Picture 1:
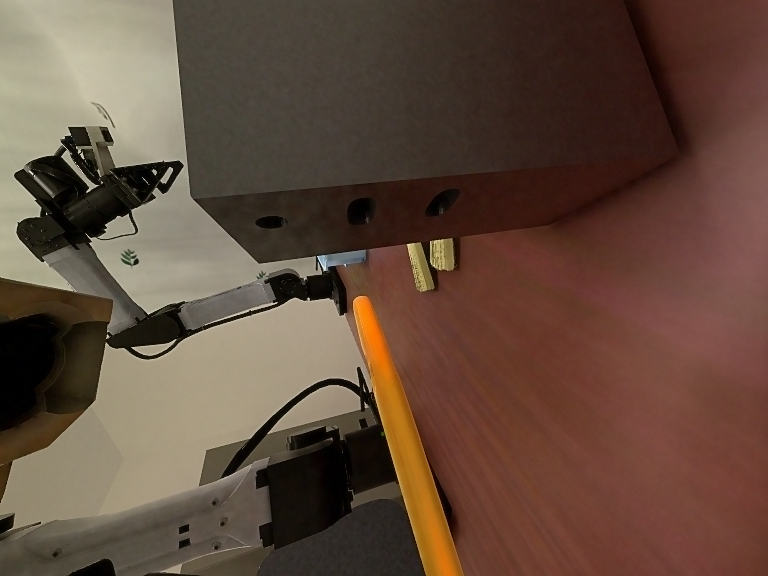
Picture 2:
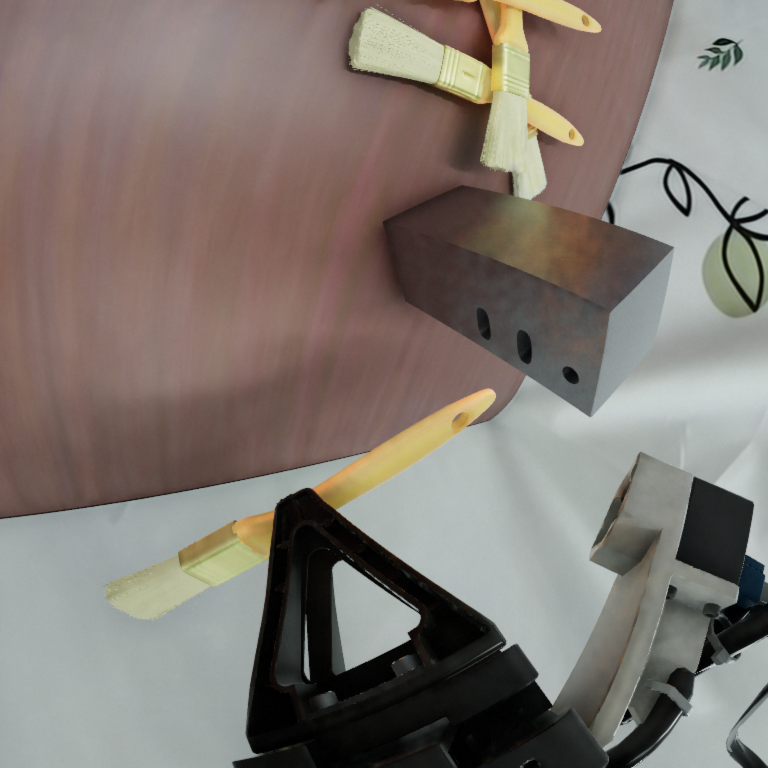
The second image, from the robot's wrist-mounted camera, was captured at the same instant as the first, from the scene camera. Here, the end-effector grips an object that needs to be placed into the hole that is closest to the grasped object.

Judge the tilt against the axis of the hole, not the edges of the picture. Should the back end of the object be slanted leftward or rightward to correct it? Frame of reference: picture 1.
It should be slanted leftward.

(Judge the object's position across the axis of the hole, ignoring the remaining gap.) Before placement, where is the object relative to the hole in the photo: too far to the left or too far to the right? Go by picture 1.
It's too far to the left.

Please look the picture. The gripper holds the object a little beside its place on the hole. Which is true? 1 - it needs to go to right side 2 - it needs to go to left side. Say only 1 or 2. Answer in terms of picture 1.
1

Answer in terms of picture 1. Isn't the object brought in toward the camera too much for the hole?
Yes

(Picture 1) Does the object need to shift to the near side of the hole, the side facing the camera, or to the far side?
far

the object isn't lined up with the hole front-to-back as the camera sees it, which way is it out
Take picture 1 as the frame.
forward, toward the camera
